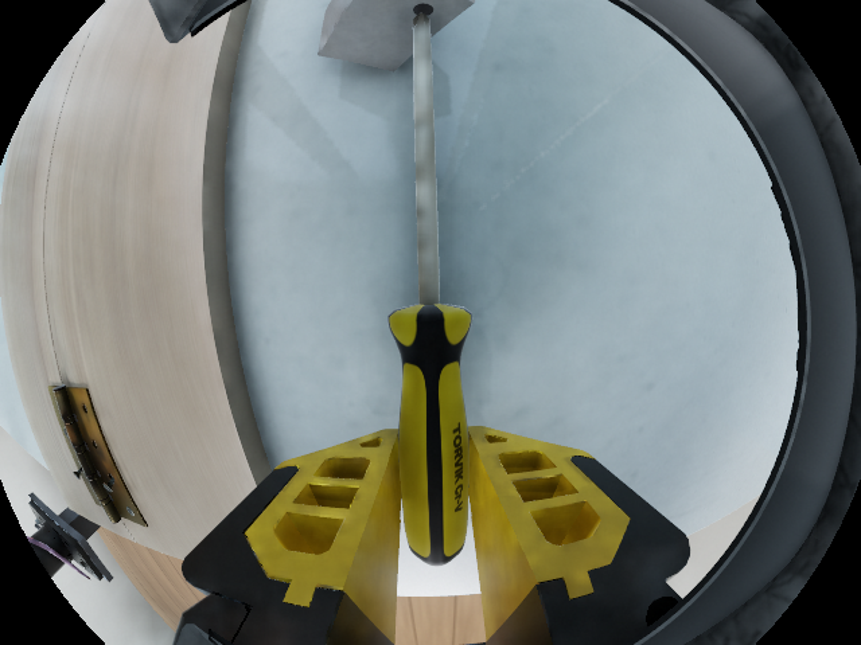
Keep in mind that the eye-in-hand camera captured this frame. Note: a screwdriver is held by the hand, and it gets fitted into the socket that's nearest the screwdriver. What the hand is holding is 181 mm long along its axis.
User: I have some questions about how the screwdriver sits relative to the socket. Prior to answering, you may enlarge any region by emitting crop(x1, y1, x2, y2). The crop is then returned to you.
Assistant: crop(360, 0, 500, 140)
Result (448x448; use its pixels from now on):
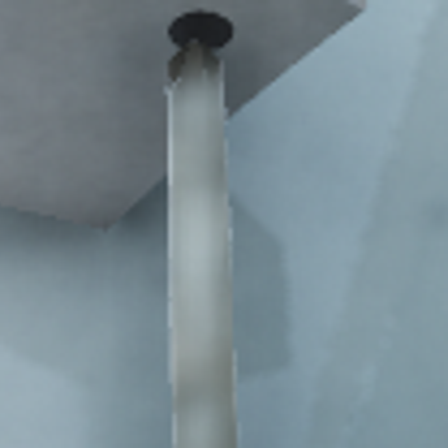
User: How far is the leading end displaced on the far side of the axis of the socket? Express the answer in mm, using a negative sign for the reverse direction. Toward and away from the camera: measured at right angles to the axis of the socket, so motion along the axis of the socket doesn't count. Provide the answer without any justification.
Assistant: 0.2
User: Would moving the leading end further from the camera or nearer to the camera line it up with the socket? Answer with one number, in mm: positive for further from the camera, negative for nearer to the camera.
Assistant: -0.2
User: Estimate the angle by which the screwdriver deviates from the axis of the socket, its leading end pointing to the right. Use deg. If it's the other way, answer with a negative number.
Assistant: 0
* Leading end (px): [194, 45]
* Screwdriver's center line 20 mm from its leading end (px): [197, 184]
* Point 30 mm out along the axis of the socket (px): [206, 249]
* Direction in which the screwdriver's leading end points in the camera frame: [-0.03, -0.99, -0.16]
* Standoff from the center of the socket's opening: 2.0 mm
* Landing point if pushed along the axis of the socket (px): [194, 32]
